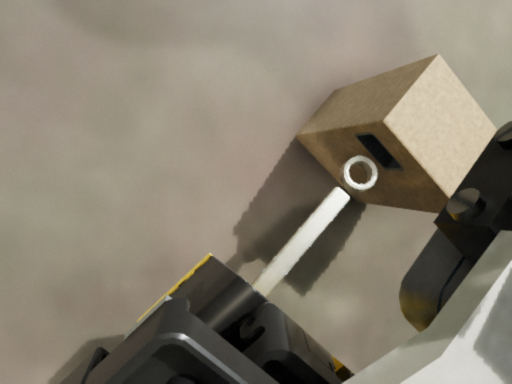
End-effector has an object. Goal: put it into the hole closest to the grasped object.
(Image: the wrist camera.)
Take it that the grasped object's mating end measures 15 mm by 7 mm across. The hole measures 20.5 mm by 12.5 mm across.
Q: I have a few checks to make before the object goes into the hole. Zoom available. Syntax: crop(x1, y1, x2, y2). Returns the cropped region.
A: crop(250, 70, 440, 260)
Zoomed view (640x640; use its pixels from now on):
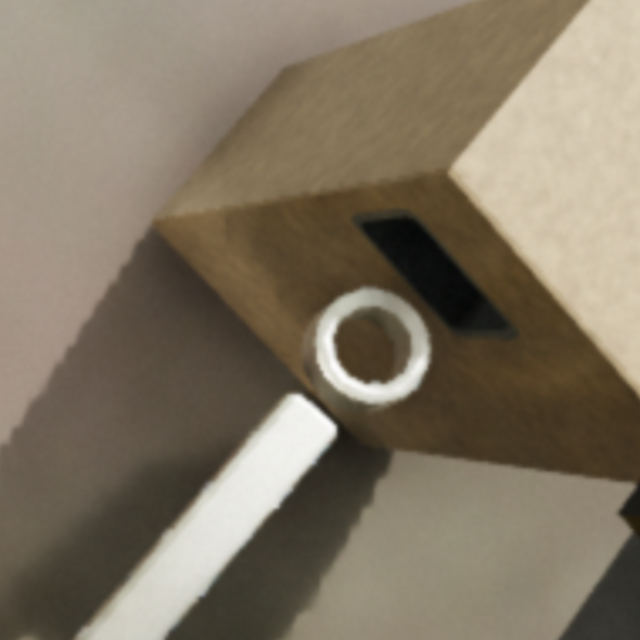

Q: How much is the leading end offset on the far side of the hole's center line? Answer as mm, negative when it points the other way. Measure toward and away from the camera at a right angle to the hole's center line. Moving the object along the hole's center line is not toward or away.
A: 0.4

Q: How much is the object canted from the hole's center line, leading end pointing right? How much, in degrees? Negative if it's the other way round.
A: 1

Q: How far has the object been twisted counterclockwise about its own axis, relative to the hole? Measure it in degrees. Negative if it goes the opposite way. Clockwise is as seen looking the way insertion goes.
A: 20

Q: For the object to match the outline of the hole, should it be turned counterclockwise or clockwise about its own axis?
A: Clockwise
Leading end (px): (401,308)
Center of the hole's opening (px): (434,276)
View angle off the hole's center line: 66°
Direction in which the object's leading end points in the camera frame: [0.66, -0.73, 0.16]
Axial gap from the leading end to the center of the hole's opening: 5.9 mm
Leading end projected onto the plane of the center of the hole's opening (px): (429,274)
